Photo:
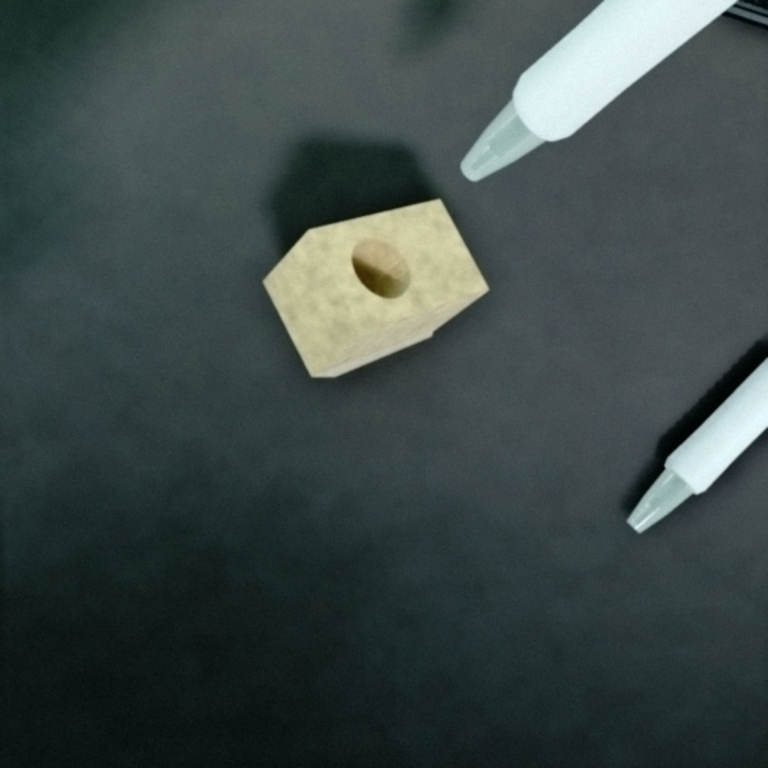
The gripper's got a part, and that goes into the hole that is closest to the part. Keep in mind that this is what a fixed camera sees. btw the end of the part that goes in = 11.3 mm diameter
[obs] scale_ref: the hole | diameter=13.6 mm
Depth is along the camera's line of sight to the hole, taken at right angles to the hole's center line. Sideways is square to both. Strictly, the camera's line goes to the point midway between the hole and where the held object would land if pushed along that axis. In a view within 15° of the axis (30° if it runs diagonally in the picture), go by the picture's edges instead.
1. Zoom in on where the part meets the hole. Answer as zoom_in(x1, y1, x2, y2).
zoom_in(200, 0, 630, 430)
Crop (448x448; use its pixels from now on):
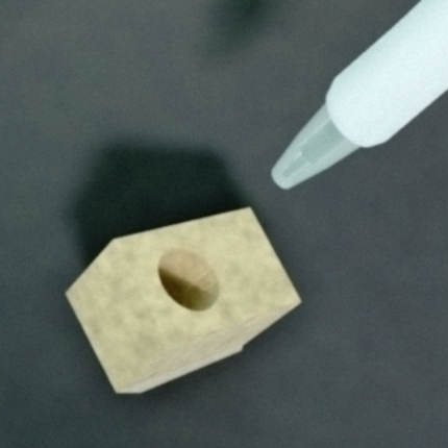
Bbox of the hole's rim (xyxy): [157, 247, 219, 311]

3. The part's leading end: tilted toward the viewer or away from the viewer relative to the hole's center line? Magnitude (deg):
0°
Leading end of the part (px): [282, 177]
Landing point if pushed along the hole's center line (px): [186, 267]
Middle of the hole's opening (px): [189, 278]

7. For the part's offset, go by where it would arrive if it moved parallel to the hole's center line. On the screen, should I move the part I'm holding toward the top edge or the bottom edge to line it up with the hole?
bottom

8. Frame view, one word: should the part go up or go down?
down

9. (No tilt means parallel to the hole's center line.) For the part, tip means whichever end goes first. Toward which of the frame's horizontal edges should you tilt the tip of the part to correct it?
Toward the bottom edge

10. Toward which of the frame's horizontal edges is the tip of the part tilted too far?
Toward the top edge
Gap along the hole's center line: 30.5 mm
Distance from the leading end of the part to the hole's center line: 2.5 mm
